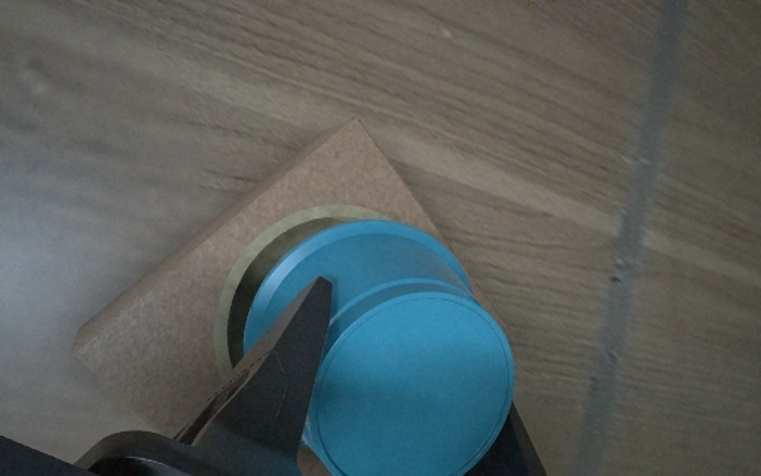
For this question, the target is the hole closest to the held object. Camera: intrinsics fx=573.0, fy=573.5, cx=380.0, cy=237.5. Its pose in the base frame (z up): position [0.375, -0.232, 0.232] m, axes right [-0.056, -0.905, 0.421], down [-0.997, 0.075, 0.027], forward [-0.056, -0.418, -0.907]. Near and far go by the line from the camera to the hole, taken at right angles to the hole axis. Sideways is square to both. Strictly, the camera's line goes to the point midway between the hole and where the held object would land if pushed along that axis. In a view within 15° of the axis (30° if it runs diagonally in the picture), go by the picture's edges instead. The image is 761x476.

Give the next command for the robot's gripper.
Tilt the held object's back end 11° toward the top of the picture, pivoting on its leading end. Move the held object 1.4 mm away from the viewer. Then slide it straight in.
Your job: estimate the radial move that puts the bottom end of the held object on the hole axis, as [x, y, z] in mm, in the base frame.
[-1.0, -1.0, 0.0]
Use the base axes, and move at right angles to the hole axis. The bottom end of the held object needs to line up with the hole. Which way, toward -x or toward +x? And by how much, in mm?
1.0 mm -x
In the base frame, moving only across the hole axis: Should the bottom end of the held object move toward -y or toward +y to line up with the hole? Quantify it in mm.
1.0 mm -y
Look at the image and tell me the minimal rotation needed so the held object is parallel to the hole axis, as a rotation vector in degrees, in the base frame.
[6, 9, 0]
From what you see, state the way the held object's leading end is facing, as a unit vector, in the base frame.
[0.16, -0.10, -0.98]
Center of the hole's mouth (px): (339, 326)
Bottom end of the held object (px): (365, 337)
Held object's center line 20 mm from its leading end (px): (387, 362)
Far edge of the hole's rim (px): (424, 366)
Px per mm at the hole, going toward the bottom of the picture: 2.8
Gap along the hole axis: 26.3 mm
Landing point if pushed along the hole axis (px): (336, 324)
